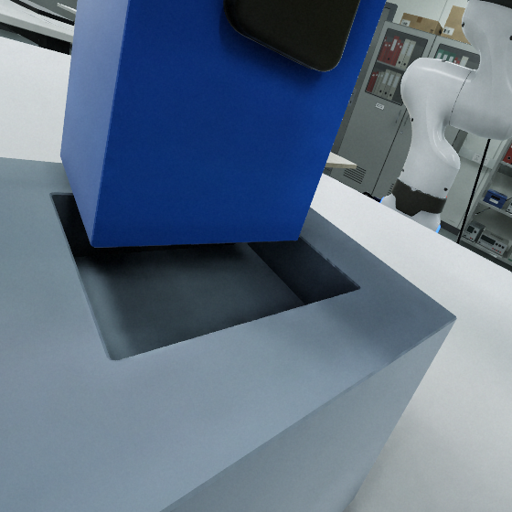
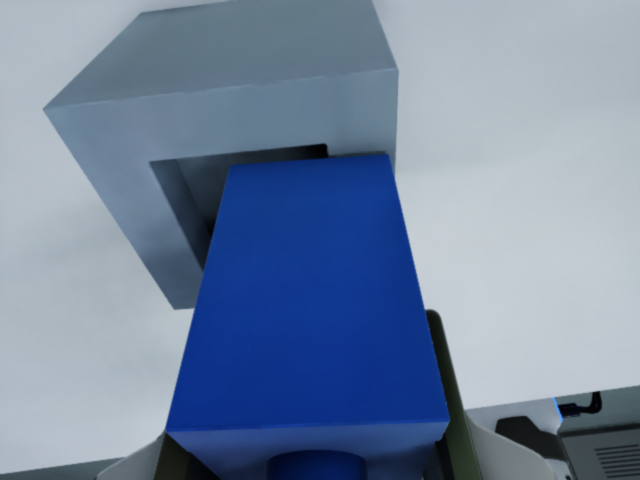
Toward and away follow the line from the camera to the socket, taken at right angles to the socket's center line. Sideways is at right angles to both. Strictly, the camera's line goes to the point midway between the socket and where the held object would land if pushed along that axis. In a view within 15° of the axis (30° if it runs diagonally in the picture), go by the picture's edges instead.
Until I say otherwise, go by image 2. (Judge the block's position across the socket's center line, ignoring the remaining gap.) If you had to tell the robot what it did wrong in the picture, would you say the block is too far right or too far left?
I'd say it's too far right.

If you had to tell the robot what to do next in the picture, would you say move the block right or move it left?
I'd say move it left.

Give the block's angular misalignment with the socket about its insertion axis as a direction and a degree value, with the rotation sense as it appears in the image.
clockwise 2 deg

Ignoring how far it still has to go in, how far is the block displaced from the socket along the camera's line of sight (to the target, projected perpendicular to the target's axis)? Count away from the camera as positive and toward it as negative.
-5.0 mm
